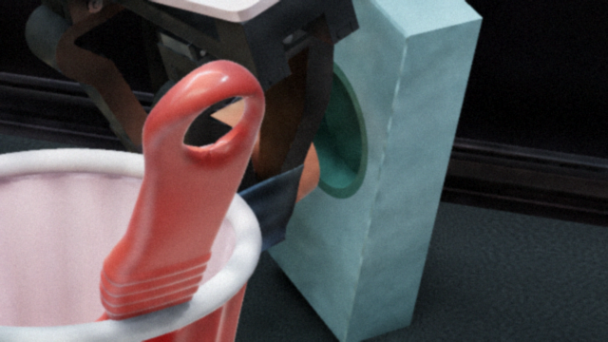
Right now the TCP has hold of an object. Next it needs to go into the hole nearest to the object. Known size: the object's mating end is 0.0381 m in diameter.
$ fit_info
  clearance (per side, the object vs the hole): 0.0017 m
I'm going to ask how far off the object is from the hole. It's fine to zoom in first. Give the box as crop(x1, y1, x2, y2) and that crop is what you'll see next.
crop(180, 30, 460, 310)
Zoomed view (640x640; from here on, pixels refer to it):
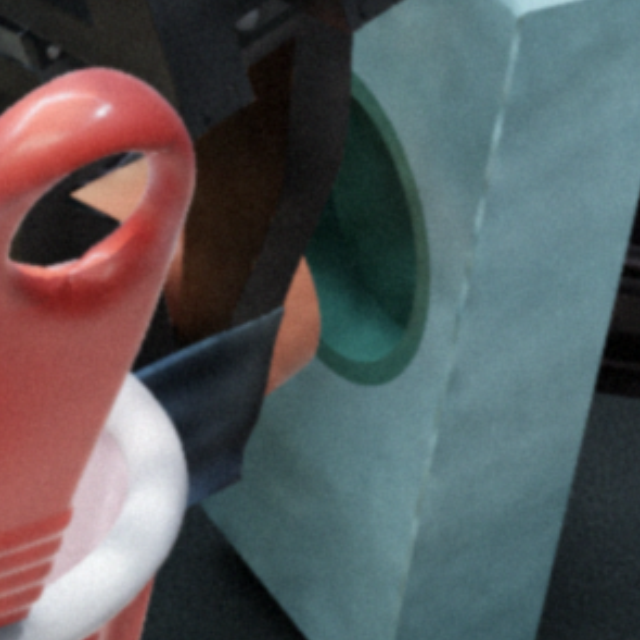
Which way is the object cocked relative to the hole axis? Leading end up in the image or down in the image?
Up
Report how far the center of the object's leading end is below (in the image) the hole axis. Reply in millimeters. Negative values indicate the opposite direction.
1.6
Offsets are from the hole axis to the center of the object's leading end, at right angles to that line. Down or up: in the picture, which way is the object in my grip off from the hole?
down
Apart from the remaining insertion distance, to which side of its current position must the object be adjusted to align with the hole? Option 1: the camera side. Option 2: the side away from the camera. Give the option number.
1
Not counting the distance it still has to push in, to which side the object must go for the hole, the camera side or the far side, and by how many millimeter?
To the camera side, 6.3 mm.
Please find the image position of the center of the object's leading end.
(241, 255)
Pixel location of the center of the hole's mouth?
(335, 218)
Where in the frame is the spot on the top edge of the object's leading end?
(182, 139)
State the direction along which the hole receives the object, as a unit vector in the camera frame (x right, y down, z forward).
[0.85, -0.23, 0.47]
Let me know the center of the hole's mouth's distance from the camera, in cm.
66.1 cm
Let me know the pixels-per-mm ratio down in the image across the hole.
7.1
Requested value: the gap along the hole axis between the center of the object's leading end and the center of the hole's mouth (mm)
12.7 mm
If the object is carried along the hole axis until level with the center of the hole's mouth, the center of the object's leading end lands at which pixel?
(317, 235)
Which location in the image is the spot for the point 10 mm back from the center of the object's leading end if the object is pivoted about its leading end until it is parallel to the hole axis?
(179, 271)
